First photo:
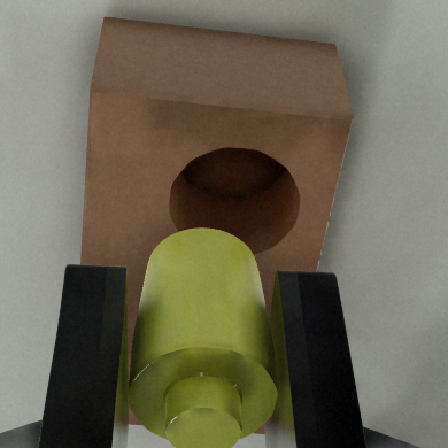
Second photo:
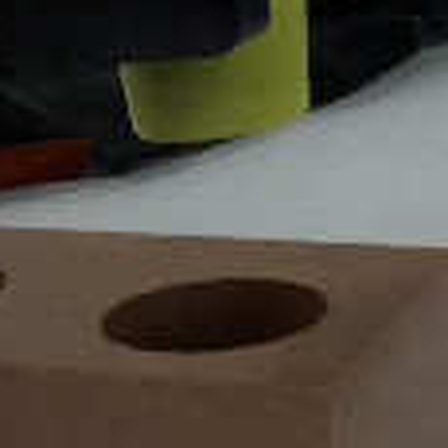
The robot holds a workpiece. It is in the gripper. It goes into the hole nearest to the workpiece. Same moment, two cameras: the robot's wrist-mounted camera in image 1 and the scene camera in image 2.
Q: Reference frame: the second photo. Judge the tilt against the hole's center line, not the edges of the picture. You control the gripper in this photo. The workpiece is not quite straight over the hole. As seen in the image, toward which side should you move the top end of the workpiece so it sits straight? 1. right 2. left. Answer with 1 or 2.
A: 1

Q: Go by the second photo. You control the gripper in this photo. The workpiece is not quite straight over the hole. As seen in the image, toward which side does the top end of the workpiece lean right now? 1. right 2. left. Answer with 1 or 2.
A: 2

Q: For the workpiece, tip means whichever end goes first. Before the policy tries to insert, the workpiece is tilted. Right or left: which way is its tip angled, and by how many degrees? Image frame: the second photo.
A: Right, 3 degrees

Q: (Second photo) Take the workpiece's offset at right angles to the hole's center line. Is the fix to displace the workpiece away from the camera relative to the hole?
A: No

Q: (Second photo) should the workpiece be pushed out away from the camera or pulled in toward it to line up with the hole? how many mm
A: pulled in toward the camera, 5 mm

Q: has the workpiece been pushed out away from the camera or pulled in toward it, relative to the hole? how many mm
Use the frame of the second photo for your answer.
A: pushed out away from the camera, 5 mm

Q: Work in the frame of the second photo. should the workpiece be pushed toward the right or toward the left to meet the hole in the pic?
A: toward the left

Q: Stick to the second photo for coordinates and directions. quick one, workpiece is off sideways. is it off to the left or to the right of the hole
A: to the right

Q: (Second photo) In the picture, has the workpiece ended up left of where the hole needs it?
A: No
